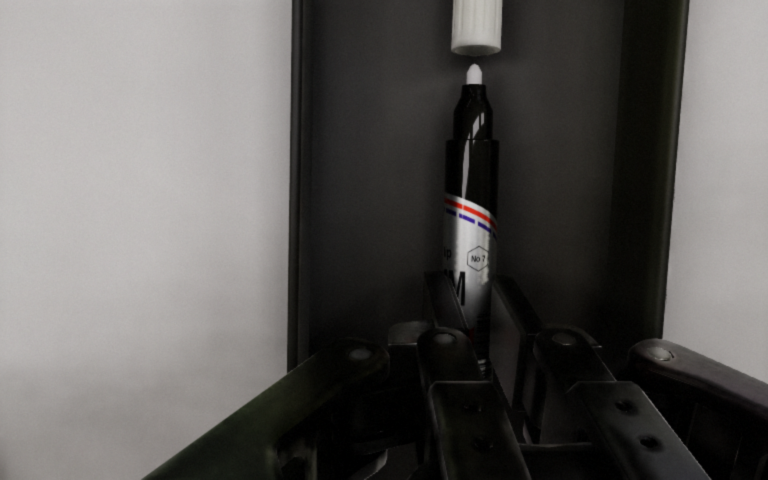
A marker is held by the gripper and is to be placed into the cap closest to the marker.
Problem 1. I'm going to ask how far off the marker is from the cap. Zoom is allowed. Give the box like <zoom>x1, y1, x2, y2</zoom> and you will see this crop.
<zoom>370, 0, 550, 180</zoom>
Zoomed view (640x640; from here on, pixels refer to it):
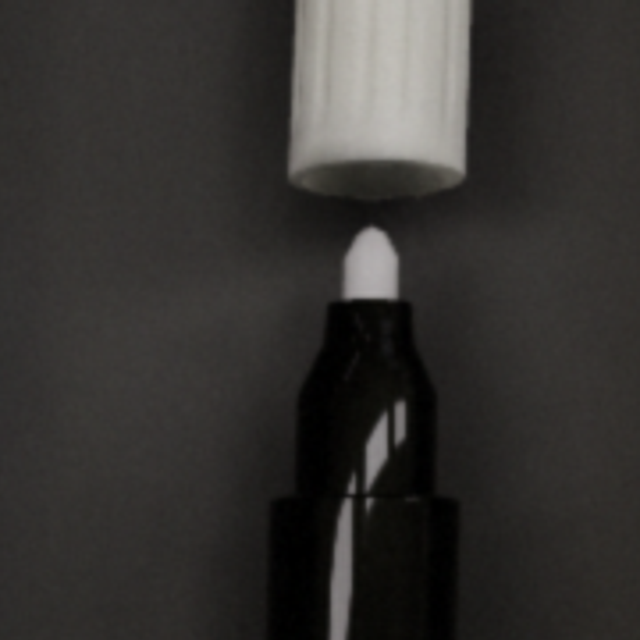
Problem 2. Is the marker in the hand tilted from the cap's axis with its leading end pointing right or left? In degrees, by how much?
Left, 1 degree
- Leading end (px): (371, 226)
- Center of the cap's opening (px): (375, 182)
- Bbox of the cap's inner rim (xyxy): [301, 164, 451, 197]
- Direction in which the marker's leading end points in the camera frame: [0.01, -0.99, -0.10]
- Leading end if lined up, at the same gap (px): (374, 230)
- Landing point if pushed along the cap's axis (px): (373, 177)
